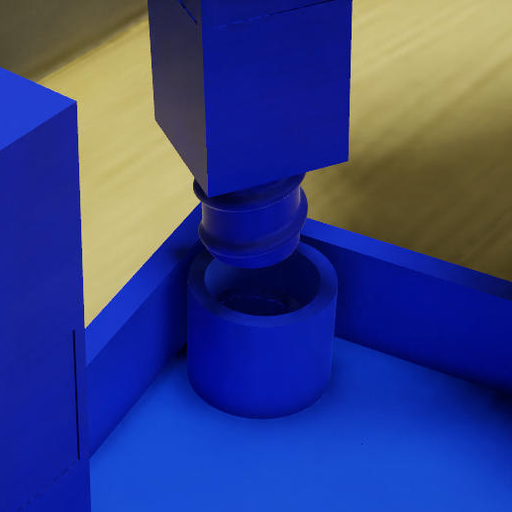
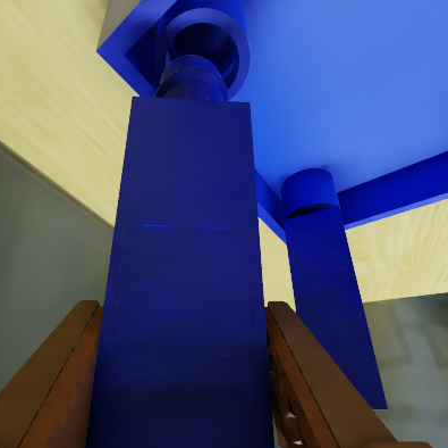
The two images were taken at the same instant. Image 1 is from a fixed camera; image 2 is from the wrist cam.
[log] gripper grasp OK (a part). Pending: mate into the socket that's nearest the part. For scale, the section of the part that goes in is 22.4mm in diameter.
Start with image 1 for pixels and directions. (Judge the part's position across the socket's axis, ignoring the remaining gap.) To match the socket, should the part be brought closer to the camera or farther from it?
Closer

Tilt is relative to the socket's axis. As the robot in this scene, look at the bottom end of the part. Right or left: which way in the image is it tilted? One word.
right

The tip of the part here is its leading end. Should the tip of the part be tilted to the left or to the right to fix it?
The tip should be tilted to the left.

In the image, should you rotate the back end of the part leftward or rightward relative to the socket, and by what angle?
Rightward, 3°

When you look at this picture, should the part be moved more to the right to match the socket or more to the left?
right
